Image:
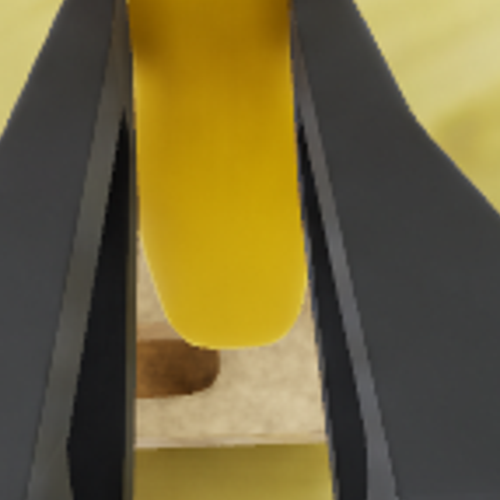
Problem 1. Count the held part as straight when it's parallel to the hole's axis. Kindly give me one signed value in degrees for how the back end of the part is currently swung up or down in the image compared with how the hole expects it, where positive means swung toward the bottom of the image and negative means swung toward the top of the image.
-17°
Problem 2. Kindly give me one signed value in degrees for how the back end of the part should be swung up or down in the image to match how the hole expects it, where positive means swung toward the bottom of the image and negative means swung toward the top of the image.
+17°
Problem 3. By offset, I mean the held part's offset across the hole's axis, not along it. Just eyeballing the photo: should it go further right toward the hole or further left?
It should go further left.
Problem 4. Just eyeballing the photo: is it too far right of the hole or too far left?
It's too far right.
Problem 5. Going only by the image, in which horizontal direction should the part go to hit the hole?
Leftward
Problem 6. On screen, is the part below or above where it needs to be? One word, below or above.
above
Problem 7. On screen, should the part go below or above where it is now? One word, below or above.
below
